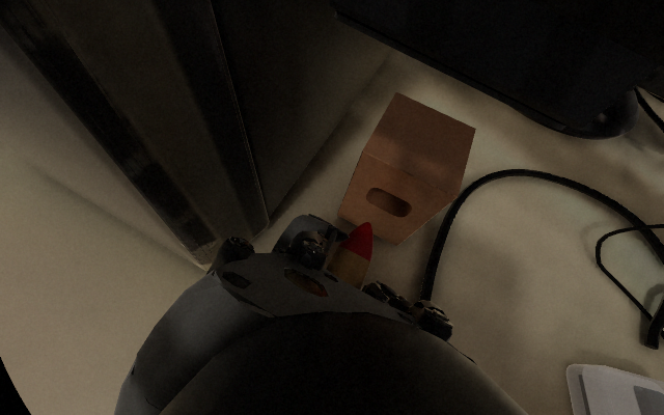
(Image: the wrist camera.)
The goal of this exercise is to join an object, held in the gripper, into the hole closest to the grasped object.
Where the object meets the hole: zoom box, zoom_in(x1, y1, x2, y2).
zoom_in(290, 170, 450, 330)
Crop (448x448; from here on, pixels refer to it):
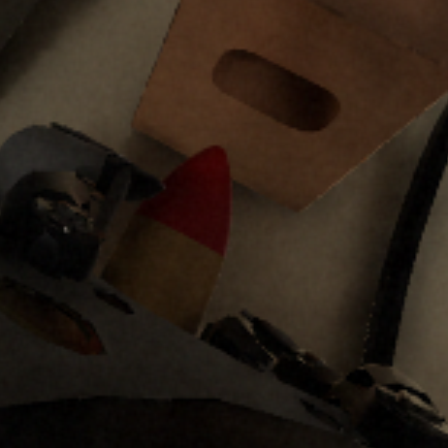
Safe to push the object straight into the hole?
Not yet. Tilt the object's back end 6° to the near side, pivoting on its leading end. Shift the object 6.3 mm right and 12.9 mm to the near side. Then slide it straight in.
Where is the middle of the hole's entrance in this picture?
(273, 92)
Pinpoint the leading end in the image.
(218, 148)
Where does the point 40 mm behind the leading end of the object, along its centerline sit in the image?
(148, 300)
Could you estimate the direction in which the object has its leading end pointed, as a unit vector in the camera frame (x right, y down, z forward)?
[0.44, -0.81, 0.37]
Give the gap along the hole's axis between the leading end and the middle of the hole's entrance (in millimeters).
12.4 mm
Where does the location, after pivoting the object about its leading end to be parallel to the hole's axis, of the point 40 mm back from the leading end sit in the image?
(150, 296)
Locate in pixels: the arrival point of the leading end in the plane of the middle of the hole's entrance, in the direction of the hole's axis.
(237, 108)
